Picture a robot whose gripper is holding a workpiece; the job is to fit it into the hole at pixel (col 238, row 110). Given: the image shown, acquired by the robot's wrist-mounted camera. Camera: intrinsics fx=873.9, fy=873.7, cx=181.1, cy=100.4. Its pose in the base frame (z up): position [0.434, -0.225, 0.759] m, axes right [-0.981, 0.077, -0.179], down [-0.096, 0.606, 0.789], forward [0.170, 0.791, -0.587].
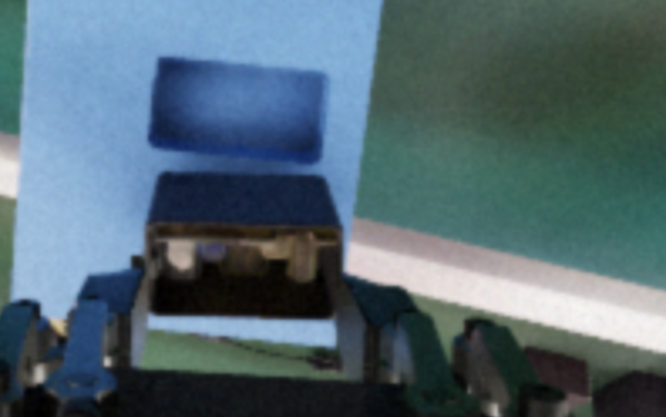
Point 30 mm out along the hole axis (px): (240, 135)
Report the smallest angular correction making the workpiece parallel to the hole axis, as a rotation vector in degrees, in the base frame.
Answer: [2, 0, 0]
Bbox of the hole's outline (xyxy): [147, 55, 332, 165]
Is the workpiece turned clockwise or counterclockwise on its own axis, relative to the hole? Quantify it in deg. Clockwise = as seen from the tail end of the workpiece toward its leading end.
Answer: Counterclockwise, 5°
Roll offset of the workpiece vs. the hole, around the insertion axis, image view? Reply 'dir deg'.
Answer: ccw 5
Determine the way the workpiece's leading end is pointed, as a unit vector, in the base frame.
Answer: [0.14, 0.63, -0.76]
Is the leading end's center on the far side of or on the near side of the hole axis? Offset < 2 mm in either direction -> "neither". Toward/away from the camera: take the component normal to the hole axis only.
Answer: Far side
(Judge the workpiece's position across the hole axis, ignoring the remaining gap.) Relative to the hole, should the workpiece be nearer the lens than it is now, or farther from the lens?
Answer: Nearer
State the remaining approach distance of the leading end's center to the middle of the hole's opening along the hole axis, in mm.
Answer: Unclear from nearly end-on: about 0 to 15 mm. A side view would settle it.
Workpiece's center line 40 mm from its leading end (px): (242, 272)
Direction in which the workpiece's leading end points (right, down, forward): [0.05, -0.23, 0.97]
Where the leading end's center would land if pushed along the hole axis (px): (240, 210)
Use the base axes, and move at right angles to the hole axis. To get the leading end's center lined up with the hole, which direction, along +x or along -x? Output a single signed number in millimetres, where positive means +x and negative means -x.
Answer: 2.8
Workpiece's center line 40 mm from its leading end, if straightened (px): (243, 266)
